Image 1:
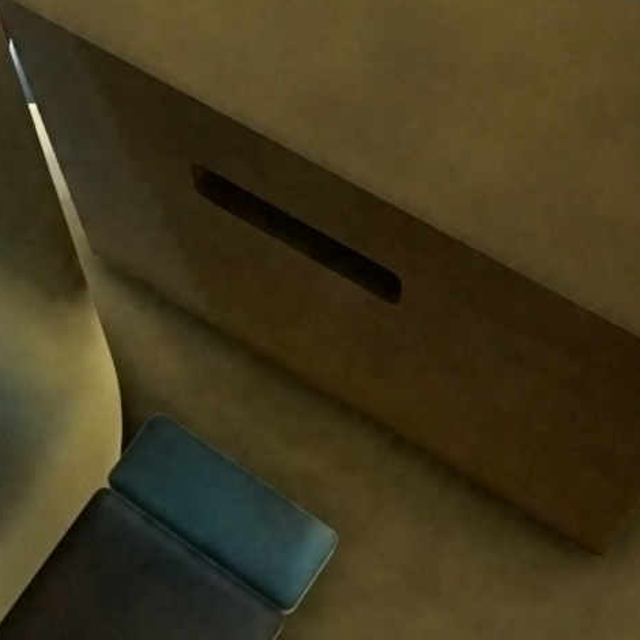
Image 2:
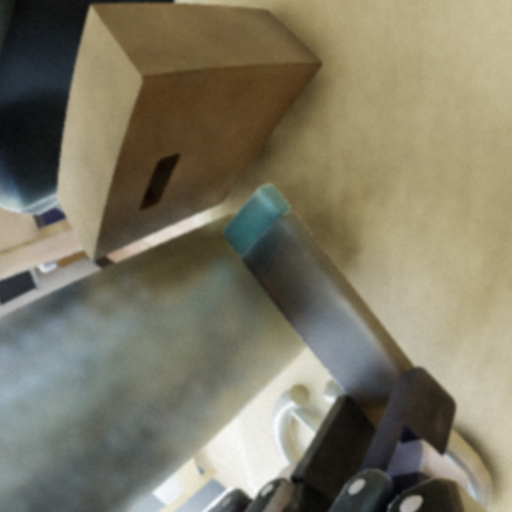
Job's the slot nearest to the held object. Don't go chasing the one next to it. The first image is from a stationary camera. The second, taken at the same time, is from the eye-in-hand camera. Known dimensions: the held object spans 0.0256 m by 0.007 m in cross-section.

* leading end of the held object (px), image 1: [247, 474]
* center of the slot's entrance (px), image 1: [293, 233]
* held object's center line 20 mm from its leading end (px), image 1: [146, 618]
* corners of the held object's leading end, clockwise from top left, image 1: [156, 404], [343, 534], [338, 544], [158, 419]
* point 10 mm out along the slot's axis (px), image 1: [243, 303]
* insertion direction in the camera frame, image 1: [0.58, -0.77, 0.26]
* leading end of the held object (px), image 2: [244, 207]
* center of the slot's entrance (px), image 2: [158, 183]
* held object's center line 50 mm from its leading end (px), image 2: [341, 334]
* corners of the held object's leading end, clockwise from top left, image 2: [258, 185], [272, 180], [232, 226], [218, 232]
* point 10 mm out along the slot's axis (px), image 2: [174, 207]
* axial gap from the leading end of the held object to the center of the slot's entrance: 22 mm
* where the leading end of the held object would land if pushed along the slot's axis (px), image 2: [205, 156]
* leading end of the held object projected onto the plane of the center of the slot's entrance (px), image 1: [350, 321]

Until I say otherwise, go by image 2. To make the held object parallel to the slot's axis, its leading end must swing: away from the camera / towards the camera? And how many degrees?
away, 1 degree

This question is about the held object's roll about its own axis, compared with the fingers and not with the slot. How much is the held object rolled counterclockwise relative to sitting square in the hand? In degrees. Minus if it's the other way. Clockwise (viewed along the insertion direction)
-2

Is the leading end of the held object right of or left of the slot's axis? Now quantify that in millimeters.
right, 18 mm

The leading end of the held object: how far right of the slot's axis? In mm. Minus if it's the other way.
18

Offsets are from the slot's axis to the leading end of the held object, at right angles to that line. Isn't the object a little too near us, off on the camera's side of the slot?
No

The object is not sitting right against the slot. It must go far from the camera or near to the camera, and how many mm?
Near to the camera, by 4 mm.

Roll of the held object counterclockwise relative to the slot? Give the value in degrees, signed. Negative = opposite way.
-6

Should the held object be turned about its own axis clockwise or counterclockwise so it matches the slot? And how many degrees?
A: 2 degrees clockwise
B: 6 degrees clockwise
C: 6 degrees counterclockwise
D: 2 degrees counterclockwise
C
